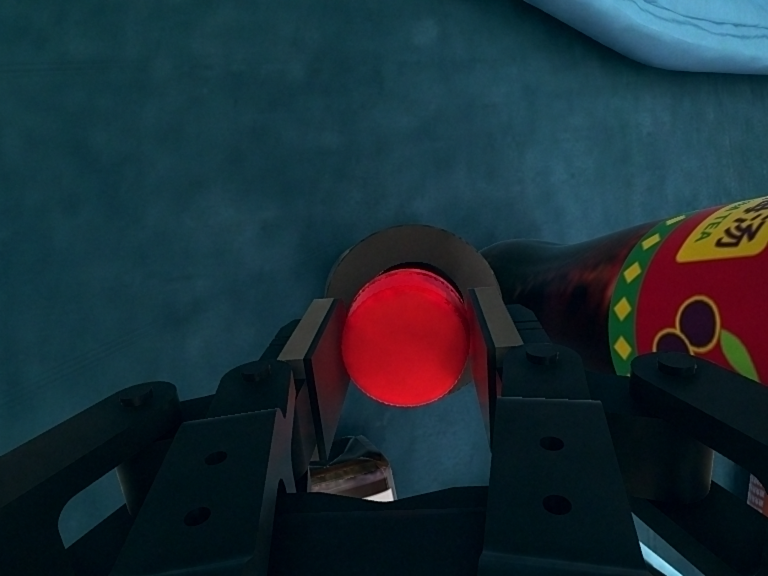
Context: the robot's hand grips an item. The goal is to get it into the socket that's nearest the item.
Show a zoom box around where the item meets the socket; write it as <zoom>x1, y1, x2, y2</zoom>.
<zoom>260, 230, 500, 470</zoom>
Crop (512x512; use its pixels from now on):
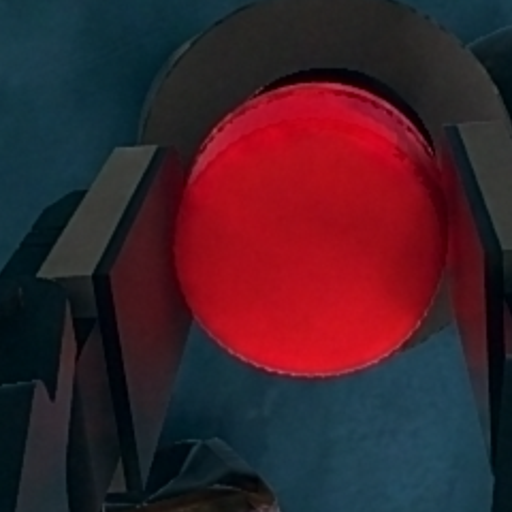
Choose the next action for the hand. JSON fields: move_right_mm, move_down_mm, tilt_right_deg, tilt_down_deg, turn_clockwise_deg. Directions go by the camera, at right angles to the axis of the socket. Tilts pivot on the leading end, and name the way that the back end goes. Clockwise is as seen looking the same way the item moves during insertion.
{"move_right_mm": 0.1, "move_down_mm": -0.3, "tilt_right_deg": -3, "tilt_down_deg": -10, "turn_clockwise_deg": 0}
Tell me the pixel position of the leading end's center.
[315, 206]
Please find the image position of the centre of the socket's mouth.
[324, 180]
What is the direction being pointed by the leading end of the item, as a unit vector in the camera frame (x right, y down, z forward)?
[0.06, -0.26, 0.96]
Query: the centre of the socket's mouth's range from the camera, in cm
15.5 cm
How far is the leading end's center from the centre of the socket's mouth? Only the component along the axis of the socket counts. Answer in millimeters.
Can't tell exactly when looking along the axis: about 9 to 26 mm. A look from the side would help.
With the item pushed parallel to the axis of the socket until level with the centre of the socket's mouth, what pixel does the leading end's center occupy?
[323, 182]
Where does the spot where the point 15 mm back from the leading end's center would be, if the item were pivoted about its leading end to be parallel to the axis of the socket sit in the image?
[306, 229]
